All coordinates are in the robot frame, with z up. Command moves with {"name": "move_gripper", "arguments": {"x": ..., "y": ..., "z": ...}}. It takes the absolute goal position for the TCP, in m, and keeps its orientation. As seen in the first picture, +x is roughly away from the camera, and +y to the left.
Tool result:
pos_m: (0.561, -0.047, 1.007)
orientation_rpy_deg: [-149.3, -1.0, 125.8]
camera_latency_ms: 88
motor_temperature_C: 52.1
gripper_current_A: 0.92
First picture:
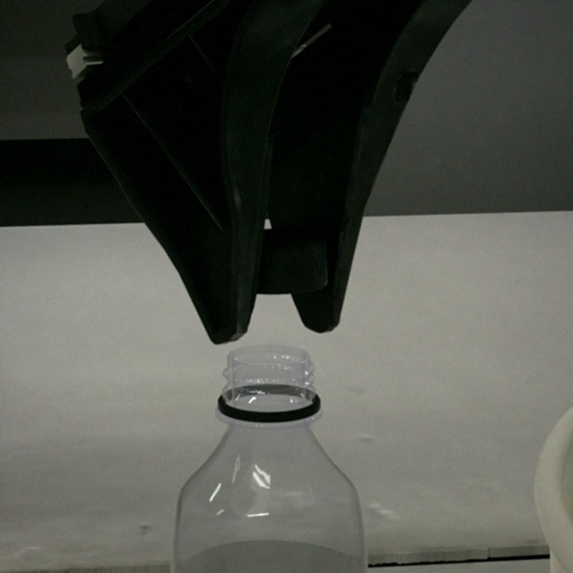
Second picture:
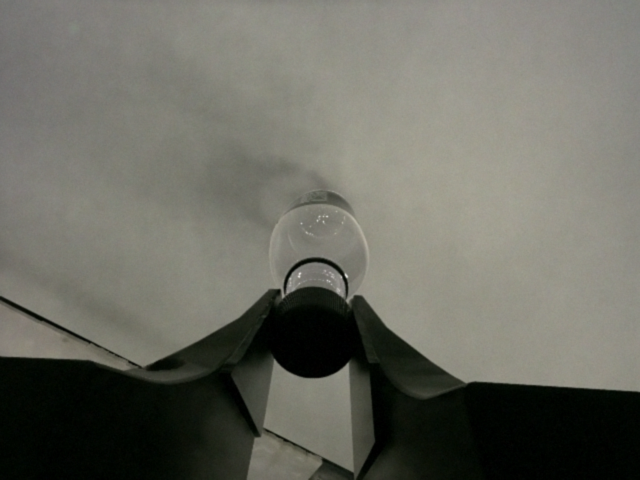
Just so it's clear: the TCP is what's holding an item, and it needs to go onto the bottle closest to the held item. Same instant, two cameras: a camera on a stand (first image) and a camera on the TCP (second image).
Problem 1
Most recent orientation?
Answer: [-149.3, -1.0, 125.8]
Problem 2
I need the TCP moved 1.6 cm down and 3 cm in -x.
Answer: {"name": "move_gripper", "arguments": {"x": 0.531, "y": -0.047, "z": 0.991}}
